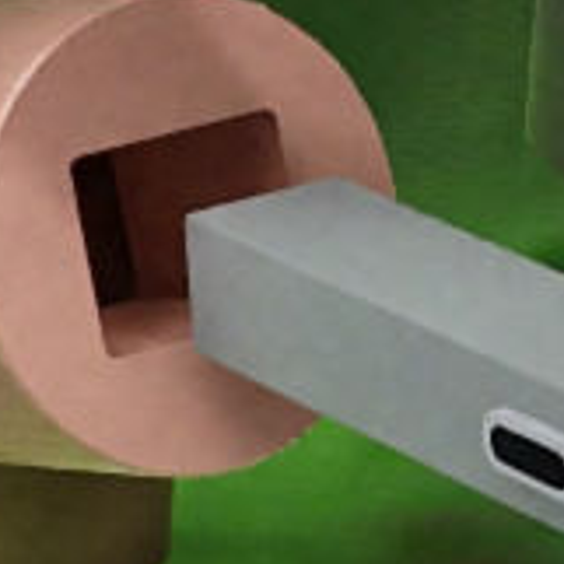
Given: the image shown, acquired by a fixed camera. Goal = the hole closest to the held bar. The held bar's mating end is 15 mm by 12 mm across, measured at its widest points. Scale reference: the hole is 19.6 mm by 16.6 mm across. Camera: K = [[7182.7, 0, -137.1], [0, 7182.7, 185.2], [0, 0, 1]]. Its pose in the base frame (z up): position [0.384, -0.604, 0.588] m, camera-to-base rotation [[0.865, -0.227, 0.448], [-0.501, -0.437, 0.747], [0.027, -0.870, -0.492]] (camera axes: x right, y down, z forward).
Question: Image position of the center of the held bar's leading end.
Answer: (265, 263)

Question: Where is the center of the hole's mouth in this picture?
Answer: (191, 233)

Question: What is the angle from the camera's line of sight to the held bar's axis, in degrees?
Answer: 35 degrees

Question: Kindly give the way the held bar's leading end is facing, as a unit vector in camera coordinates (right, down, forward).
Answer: [-0.47, -0.23, 0.85]

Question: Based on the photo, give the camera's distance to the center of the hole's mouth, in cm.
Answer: 58.0 cm

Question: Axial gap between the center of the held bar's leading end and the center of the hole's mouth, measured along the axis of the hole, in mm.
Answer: 2.2 mm

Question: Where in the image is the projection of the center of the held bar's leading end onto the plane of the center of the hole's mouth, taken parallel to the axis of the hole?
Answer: (251, 262)

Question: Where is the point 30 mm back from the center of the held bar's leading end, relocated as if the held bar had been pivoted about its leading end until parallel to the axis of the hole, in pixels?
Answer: (462, 269)

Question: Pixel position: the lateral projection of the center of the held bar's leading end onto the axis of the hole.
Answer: (205, 233)

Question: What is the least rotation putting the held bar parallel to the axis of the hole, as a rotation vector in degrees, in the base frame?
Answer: [-13, 1, 1]

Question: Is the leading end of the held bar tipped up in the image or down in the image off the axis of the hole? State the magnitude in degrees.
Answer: up, 13 degrees

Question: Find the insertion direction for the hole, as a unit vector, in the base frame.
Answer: [0.00, 0.90, -0.44]

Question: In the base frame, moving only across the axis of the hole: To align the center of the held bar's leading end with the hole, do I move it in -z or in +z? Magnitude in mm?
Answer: +z, 3.2 mm

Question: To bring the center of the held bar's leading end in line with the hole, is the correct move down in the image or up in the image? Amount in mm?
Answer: up, 2.2 mm

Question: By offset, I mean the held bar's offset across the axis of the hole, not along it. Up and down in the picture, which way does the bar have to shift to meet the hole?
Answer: Up

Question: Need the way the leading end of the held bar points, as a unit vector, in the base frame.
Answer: [0.02, 0.97, -0.23]

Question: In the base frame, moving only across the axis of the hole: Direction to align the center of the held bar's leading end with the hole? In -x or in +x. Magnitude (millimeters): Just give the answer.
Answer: -x, 4.9 mm

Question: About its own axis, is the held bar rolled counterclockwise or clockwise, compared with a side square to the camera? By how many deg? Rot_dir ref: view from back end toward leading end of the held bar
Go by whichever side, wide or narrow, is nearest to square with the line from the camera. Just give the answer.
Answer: counterclockwise, 34 degrees

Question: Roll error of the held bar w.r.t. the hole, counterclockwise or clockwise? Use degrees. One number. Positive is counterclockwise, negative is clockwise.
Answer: 0

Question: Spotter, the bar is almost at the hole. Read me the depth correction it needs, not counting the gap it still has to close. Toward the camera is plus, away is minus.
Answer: +5.7 mm

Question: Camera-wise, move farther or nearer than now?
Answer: Nearer

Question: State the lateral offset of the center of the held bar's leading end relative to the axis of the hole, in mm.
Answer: 6.1 mm
